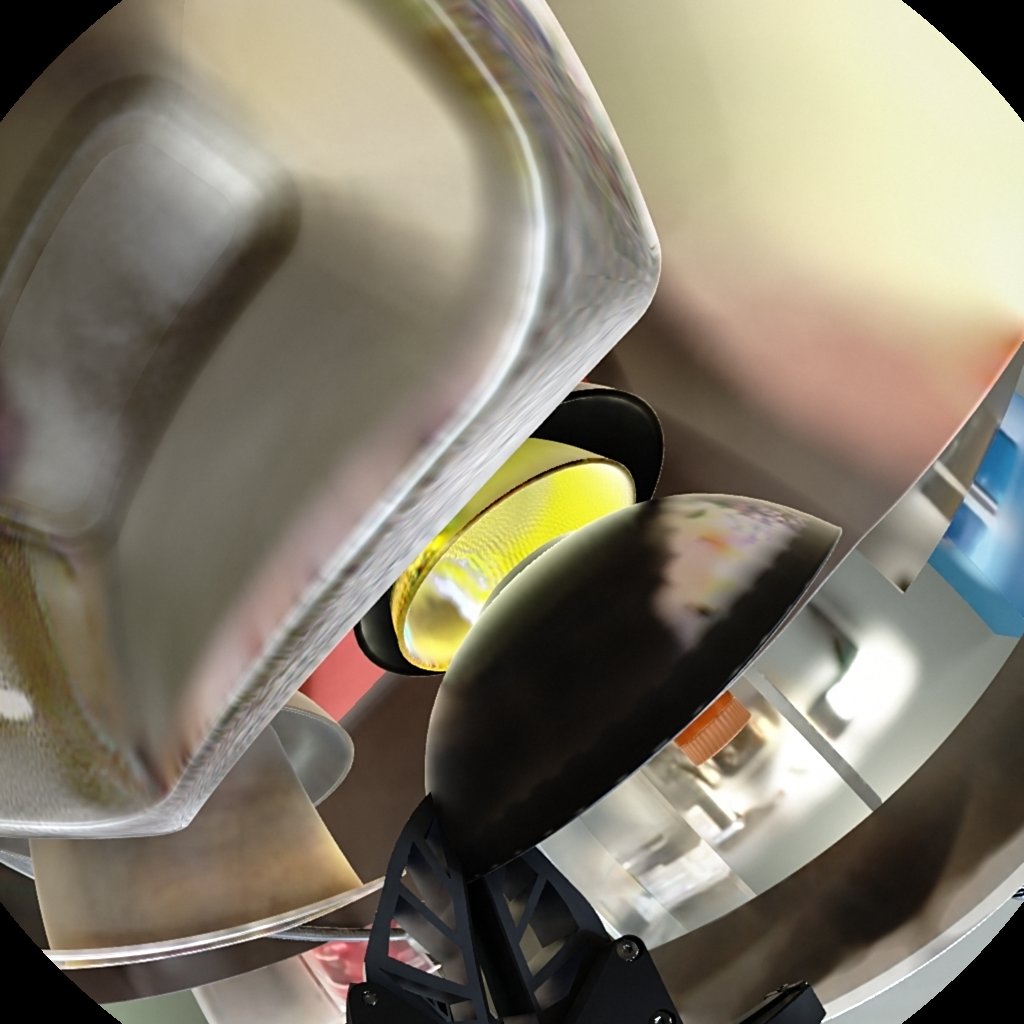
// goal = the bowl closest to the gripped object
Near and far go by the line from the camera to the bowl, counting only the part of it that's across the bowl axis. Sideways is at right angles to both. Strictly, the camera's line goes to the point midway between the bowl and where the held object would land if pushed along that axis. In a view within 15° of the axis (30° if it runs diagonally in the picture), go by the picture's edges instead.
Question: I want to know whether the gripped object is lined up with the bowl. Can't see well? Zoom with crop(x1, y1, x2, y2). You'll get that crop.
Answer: crop(330, 340, 790, 800)
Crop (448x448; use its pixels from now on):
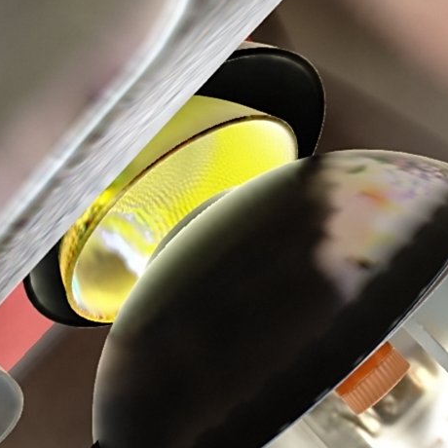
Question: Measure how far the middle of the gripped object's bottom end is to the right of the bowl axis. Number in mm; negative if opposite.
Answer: 0.3
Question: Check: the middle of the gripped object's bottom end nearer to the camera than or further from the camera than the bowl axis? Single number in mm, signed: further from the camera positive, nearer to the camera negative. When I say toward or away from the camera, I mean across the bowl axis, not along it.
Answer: 5.6
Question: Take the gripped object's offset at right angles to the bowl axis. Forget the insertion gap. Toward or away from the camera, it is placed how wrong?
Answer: Too far away from the camera
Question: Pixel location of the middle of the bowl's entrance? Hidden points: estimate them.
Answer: [193, 232]
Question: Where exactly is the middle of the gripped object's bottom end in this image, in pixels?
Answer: [205, 245]
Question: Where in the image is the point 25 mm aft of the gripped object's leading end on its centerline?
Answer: [245, 289]
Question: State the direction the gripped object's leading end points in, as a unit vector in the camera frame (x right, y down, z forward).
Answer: [-0.60, -0.60, 0.54]
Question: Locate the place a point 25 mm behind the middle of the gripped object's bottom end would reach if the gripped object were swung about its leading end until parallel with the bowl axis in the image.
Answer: [244, 290]
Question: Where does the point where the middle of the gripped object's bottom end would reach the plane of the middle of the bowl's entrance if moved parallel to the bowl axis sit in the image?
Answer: [197, 236]
